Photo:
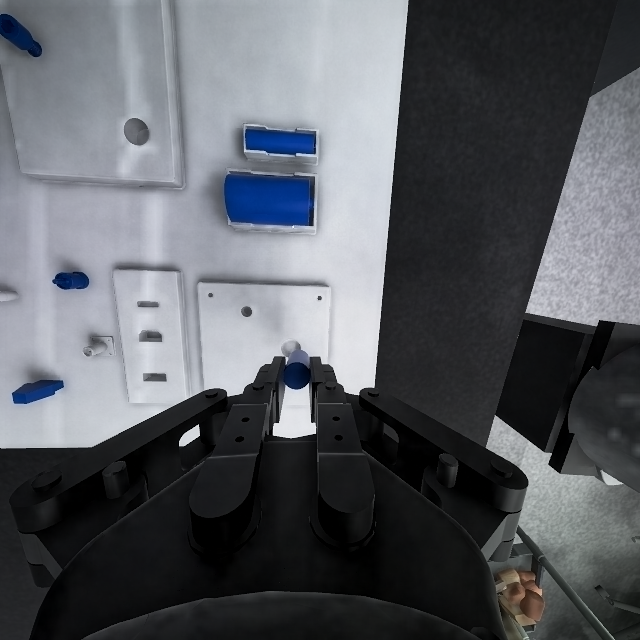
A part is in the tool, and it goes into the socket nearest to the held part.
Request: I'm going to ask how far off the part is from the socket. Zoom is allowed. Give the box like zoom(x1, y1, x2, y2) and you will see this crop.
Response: zoom(240, 320, 340, 420)
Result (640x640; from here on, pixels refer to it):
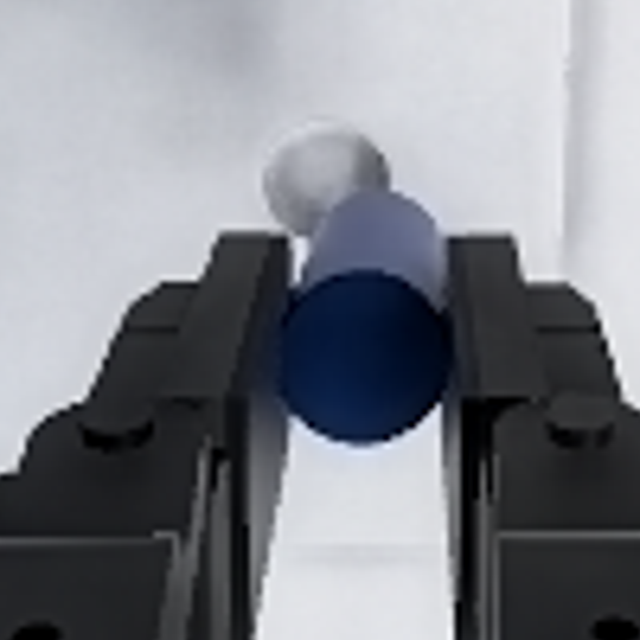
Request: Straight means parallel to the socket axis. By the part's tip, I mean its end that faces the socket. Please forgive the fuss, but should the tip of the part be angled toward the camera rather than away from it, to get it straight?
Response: Yes
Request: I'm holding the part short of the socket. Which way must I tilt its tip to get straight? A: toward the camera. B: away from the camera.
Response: A
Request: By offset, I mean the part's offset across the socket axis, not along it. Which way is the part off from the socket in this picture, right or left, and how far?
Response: Right, 7.6 mm
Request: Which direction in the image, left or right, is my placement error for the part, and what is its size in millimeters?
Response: Right, 7.6 mm
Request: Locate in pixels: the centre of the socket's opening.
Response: (326, 183)
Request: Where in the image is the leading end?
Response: (377, 255)
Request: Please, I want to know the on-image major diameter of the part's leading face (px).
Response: 133 px
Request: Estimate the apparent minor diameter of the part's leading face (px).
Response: 130 px
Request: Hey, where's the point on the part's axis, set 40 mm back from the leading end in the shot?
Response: (365, 335)
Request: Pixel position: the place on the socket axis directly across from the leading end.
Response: (314, 255)
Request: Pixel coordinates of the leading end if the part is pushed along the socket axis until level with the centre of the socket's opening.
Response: (381, 183)
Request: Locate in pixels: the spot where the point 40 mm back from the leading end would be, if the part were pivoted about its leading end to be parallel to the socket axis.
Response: (370, 404)
